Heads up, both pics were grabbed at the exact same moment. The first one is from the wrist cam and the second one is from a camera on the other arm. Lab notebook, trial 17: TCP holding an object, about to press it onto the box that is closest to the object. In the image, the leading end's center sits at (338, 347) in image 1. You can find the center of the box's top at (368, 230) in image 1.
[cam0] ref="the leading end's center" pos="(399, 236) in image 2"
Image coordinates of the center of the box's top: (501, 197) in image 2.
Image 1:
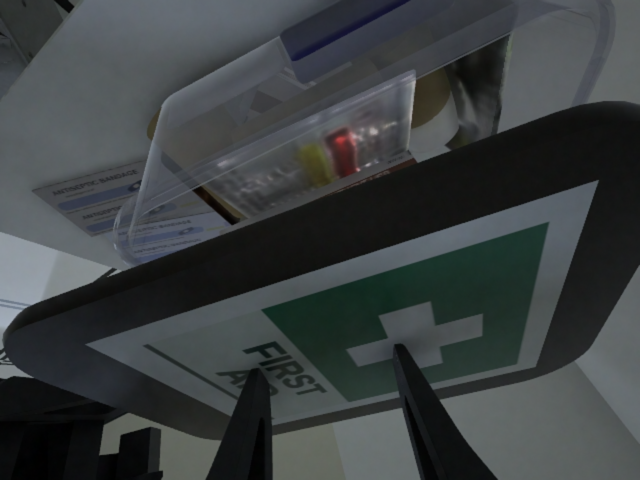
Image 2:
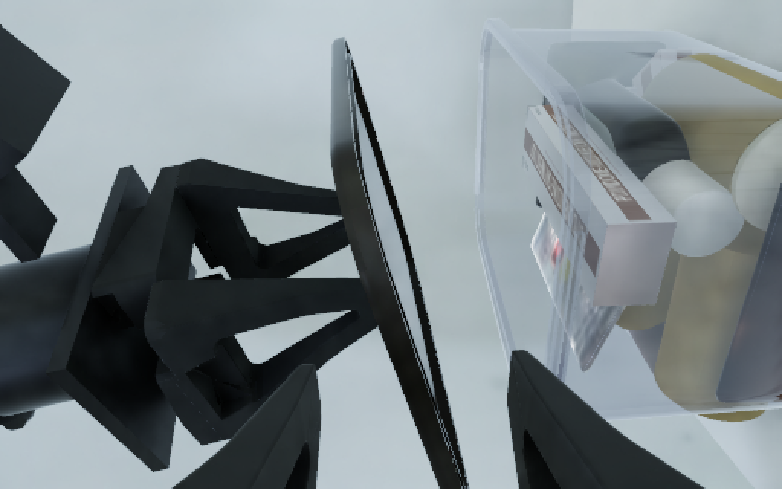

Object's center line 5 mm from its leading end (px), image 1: (340, 360)
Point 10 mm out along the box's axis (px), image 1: (376, 247)
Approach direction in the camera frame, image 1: [-0.26, -0.77, 0.58]
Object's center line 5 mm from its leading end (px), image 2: (387, 239)
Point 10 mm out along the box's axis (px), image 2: (478, 198)
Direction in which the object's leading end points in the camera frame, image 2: [0.96, -0.28, -0.06]
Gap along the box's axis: 44 mm
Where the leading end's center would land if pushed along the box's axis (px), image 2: (513, 232)
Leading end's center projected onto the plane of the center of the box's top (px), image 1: (310, 254)
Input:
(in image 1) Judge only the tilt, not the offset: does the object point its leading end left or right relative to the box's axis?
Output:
Right
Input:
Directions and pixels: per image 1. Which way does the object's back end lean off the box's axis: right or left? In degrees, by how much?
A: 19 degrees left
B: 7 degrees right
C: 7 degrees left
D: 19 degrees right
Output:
C
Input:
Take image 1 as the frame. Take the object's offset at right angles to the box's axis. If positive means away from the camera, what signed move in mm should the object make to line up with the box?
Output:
-1 mm
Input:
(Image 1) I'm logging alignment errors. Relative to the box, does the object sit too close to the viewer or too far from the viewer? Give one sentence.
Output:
It sits too far from the viewer.
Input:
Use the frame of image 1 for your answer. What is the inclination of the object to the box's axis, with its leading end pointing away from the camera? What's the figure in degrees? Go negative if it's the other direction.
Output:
13
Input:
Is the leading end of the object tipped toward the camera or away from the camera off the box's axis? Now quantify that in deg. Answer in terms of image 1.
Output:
13 degrees away
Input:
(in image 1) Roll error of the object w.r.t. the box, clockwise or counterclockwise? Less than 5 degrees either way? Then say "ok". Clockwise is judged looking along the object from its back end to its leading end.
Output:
ok
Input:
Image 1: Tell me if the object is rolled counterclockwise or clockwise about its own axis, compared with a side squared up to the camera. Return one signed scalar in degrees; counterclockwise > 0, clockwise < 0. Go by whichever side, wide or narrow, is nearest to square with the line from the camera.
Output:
14
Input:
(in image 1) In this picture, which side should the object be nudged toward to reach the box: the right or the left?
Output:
It should be nudged toward the right.
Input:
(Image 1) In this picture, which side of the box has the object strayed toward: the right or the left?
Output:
It has strayed toward the left.
